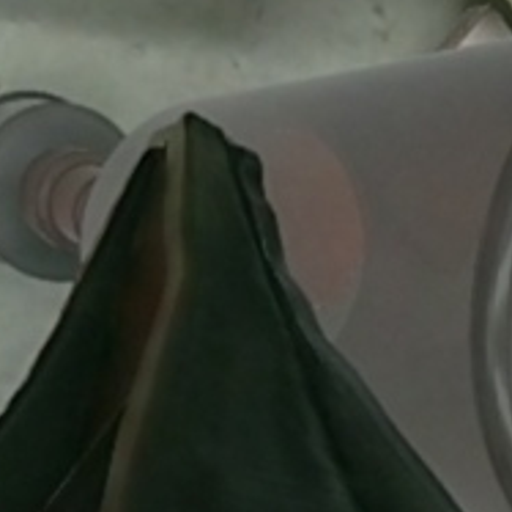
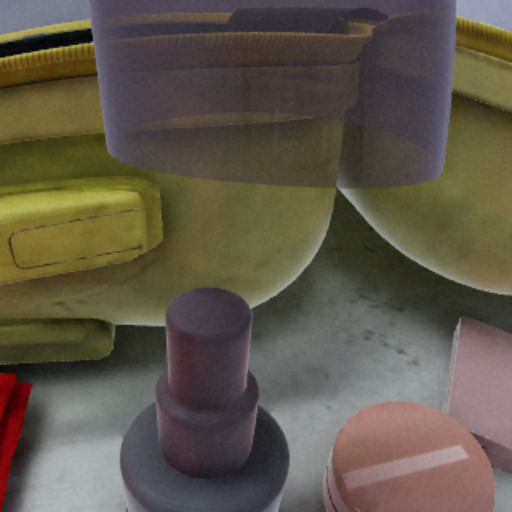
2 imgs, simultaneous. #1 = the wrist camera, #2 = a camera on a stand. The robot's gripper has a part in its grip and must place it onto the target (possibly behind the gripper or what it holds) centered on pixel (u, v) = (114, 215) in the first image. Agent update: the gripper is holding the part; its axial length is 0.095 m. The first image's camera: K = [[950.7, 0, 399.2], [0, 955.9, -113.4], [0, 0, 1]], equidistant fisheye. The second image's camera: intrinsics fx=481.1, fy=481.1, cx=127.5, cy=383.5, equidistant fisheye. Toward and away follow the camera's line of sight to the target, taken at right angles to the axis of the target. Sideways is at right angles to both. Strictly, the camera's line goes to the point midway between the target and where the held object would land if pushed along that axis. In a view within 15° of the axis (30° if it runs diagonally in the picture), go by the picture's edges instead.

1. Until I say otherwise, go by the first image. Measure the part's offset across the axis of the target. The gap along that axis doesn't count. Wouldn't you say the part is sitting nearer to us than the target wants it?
No
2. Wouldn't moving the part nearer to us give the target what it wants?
Yes
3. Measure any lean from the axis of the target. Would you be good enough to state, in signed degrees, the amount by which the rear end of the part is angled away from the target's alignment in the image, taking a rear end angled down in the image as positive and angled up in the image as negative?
-3.8°
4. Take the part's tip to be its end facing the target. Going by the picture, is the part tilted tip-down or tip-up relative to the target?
tip-down
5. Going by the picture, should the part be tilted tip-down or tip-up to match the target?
tip-up
